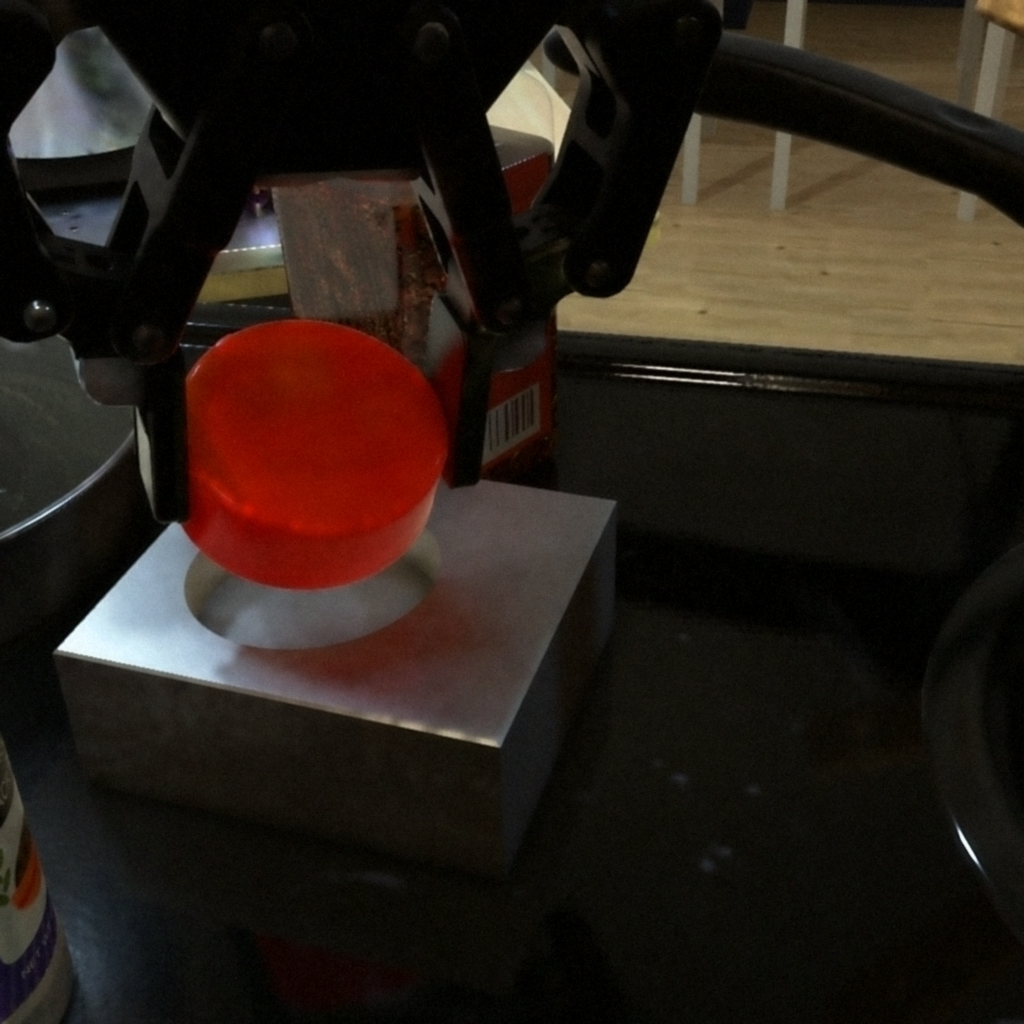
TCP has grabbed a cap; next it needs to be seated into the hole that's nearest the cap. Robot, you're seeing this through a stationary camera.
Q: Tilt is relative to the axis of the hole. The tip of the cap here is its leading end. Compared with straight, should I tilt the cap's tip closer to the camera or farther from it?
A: Closer to the camera.
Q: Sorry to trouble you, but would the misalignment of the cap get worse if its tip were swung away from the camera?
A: Yes
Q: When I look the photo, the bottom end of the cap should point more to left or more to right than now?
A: right
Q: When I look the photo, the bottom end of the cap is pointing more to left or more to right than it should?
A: left
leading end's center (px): (302, 483)
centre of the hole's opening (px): (312, 568)
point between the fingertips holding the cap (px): (311, 498)
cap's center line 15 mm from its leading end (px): (310, 441)
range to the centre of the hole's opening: 32.4 cm
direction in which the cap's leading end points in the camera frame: [-0.23, 0.55, 0.80]
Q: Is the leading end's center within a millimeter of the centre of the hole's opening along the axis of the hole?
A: no
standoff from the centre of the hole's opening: 2.3 cm
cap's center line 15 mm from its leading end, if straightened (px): (295, 422)
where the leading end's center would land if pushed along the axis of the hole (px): (312, 568)
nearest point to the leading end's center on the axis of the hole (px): (302, 482)
